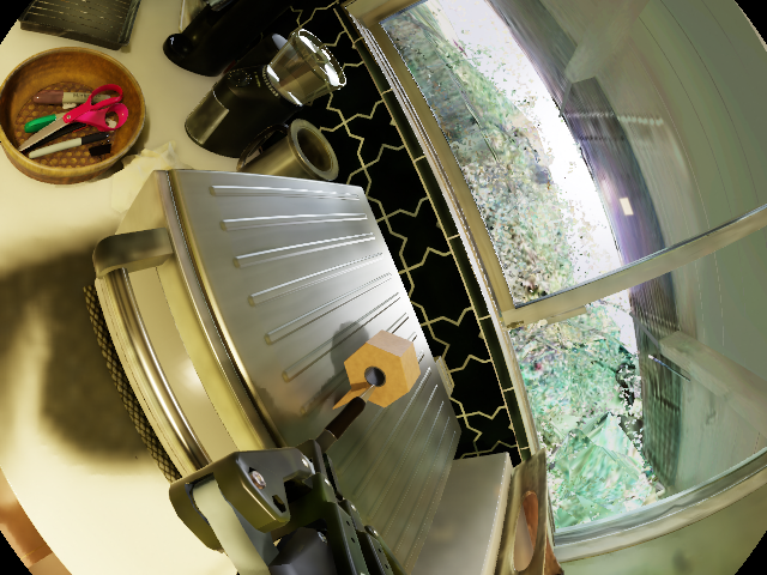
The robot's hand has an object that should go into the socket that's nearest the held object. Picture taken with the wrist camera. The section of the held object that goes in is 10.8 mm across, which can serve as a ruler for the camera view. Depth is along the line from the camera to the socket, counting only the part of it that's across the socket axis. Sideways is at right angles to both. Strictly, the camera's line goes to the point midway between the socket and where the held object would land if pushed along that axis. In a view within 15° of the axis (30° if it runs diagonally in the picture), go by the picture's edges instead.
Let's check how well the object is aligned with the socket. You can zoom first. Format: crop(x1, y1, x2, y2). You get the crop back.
crop(300, 330, 420, 450)
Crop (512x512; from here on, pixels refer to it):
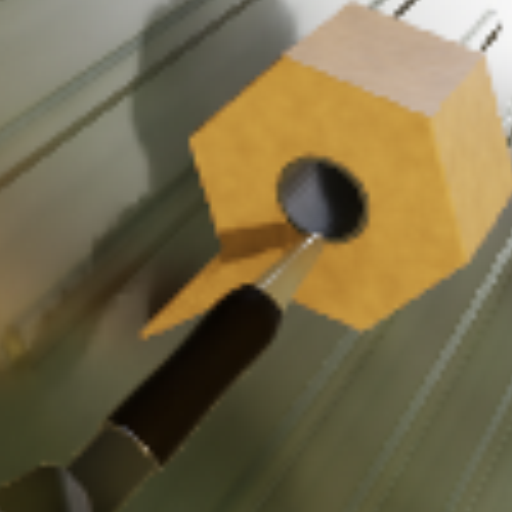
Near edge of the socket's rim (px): (346, 174)

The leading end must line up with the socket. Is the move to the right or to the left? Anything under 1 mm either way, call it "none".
Left

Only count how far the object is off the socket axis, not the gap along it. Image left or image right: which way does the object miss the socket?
Image right
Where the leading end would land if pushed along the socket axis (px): (331, 224)
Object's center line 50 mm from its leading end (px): (120, 457)
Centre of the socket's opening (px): (322, 200)
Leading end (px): (318, 238)
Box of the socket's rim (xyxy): [282, 161, 363, 238]
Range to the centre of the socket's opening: 21.9 cm
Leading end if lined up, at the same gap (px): (309, 214)
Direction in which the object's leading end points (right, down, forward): [0.54, -0.45, 0.71]

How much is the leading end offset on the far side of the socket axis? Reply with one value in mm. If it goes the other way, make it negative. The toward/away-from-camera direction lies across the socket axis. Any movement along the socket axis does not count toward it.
+2.5

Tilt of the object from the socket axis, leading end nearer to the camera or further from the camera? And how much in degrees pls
Nearer, 20°

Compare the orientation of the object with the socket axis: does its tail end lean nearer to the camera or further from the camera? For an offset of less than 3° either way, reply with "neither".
Further
